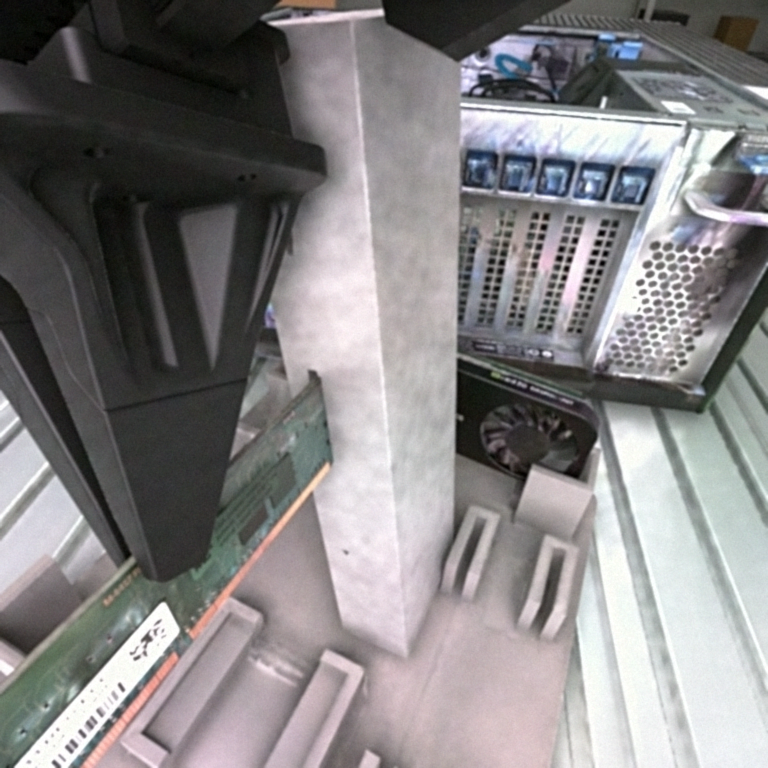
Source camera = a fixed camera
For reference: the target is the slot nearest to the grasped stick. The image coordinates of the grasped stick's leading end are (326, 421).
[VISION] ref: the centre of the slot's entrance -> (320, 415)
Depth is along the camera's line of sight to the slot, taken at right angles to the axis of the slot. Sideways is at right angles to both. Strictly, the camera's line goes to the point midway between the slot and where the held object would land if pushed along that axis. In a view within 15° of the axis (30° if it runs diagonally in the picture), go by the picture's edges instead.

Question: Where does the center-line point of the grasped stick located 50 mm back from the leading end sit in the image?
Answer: (200, 562)

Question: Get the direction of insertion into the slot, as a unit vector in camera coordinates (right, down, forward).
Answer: [0.43, -0.56, 0.71]

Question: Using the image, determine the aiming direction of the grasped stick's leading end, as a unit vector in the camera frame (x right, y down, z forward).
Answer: [0.45, -0.54, 0.71]

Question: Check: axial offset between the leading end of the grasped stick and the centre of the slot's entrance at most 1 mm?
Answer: yes

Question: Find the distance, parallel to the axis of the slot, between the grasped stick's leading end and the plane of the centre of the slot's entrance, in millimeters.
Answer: 1 mm

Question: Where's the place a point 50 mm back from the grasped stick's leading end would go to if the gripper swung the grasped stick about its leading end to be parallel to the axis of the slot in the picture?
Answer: (205, 567)

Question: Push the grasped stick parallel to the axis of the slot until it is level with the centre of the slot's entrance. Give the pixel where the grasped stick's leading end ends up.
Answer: (327, 420)

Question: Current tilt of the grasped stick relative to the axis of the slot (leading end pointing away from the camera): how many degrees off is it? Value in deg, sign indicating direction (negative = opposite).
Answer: +1

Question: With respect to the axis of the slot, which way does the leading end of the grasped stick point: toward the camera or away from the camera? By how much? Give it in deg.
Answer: away, 1 deg

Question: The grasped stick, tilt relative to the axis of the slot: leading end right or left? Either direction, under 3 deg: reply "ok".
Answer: ok
